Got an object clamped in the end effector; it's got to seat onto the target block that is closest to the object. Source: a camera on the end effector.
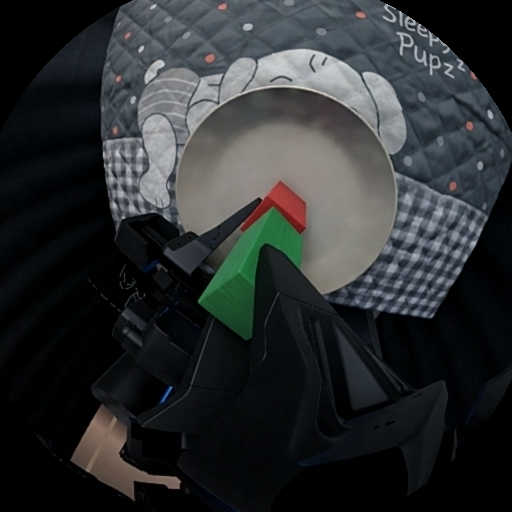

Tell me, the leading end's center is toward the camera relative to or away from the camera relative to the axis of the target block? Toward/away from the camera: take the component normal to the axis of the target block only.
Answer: away
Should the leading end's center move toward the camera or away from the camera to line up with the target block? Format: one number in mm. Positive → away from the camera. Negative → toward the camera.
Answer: -3
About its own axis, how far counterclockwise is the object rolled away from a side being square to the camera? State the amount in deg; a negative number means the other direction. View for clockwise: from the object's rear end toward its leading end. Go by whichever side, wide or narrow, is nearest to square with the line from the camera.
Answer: -28
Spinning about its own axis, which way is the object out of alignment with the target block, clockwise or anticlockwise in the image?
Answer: It's out clockwise.
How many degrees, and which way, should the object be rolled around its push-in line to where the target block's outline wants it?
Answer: 7° counterclockwise.
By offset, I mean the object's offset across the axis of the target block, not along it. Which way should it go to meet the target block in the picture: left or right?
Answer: Left
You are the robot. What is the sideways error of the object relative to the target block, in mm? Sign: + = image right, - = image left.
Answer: +2 mm
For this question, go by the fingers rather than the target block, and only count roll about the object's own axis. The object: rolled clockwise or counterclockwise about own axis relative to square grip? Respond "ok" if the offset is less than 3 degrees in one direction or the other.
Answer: clockwise
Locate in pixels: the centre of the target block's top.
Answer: (271, 228)
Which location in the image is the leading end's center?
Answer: (273, 234)
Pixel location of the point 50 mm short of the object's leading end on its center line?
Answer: (254, 283)
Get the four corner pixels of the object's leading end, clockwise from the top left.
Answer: (244, 231), (273, 205), (303, 238), (272, 260)
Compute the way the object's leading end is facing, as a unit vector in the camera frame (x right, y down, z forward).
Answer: [0.24, -0.52, 0.82]
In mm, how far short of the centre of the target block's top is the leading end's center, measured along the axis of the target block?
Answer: 1 mm
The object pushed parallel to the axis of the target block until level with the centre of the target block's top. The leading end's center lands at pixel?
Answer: (273, 233)
